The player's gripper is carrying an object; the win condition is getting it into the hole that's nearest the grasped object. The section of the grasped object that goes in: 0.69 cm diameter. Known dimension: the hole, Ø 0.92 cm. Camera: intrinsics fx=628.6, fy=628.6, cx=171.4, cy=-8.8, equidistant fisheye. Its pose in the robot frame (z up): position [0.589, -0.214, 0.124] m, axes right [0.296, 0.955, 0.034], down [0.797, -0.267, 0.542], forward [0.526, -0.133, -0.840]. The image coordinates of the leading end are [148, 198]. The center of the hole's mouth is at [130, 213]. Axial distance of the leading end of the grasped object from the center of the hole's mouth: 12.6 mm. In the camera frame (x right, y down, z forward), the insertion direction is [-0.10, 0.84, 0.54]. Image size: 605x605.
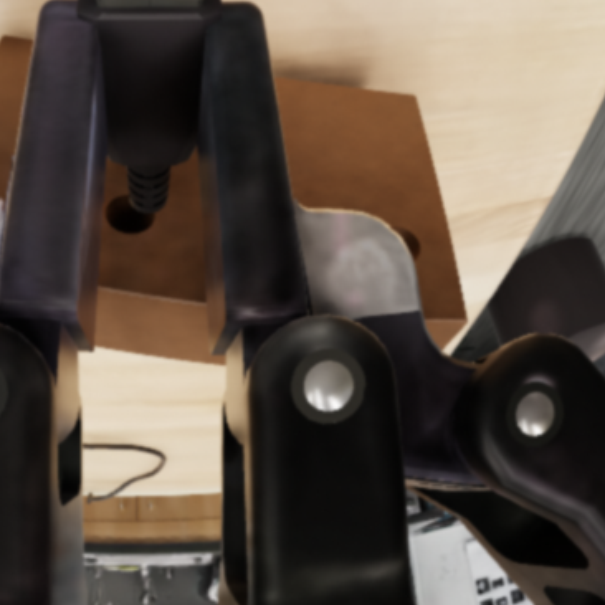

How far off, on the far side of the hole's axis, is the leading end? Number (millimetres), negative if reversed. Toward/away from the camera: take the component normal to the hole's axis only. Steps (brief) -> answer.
Leading end at [148, 198], hole at [130, 213]
Gap along the axis ≈ 12.6 mm
Pushed straight in, it lands at [143, 240]
Its miss has a component of 25.5 px nearer to the camera
Scale that way ≈ 4.36 px/mm
Offset = 25.5 / 4.36 = 5.8 mm
=> -5.8
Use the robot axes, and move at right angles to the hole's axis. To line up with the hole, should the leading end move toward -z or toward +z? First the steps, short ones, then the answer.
Move to the right ≈ -2.9 mm, along [0.39, 0.92, 0.08]
Move further from the camera ≈ 5.8 mm, along [0.03, 0.07, -1.00]
z: -2.9 × 0.08 + 5.8 × -1.0 = -6.0 mm
=> -z
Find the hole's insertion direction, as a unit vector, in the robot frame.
[0.92, -0.39, 0.00]
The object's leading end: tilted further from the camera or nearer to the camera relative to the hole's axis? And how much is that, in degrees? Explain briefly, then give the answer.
If it were straight, the object would be seen about 39° from end-on
It's seen about 30° from end-on
Its back end leans 39 - 30 = 9° nearer to the camera, so its leading end points further from the camera
=> further, 9°
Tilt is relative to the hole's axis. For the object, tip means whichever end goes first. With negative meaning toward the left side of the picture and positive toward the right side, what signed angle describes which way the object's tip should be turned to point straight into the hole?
-3°
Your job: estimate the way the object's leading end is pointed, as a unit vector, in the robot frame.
[0.94, -0.32, -0.15]
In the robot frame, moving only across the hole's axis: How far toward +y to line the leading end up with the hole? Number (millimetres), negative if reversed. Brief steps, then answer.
Move to the right ≈ -2.9 mm, along [0.39, 0.92, 0.08]
Move further from the camera ≈ 5.8 mm, along [0.03, 0.07, -1.00]
y: -2.9 × 0.92 + 5.8 × 0.07 = -2.3 mm
=> -2.3
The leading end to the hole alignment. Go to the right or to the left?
left
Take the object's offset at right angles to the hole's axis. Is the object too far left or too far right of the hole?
right
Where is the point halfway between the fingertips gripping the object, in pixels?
[149, 41]
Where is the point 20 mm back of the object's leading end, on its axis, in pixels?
[148, 126]
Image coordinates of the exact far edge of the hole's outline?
[132, 194]
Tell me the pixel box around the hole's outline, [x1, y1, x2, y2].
[105, 194, 155, 233]
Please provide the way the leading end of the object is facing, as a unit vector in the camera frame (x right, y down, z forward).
[-0.03, 0.75, 0.66]
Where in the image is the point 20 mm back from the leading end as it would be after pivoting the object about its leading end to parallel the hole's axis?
[158, 111]
